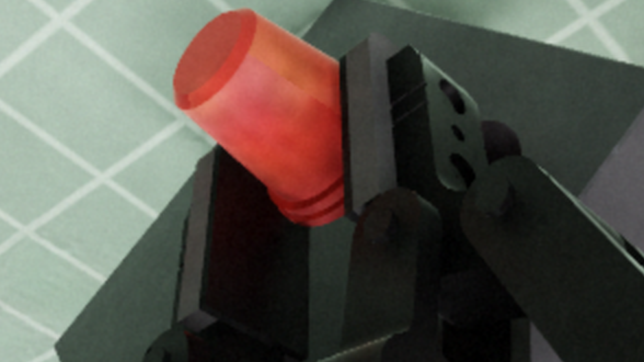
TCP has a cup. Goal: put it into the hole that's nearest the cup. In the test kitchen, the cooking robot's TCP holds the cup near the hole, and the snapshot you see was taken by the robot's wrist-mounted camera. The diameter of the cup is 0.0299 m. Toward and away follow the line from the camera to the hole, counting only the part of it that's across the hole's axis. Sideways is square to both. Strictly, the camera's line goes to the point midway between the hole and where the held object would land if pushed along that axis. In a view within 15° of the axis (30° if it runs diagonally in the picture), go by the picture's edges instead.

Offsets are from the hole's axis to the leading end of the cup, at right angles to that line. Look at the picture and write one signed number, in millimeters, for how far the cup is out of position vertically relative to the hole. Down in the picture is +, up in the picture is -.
+8 mm
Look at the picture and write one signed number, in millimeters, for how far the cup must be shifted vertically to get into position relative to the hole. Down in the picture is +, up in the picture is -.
-8 mm
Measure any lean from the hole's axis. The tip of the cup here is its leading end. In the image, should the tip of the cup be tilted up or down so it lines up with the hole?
down
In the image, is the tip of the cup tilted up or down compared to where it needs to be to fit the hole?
up
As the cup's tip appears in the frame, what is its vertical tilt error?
Tip tilted up
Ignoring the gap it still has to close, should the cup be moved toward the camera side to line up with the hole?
Yes
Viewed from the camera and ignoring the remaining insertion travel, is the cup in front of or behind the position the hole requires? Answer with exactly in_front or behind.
behind
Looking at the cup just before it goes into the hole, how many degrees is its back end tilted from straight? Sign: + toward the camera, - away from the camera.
+4°
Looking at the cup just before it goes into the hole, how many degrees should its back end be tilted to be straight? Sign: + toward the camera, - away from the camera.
-4°
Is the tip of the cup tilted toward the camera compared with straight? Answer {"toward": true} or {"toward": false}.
{"toward": false}
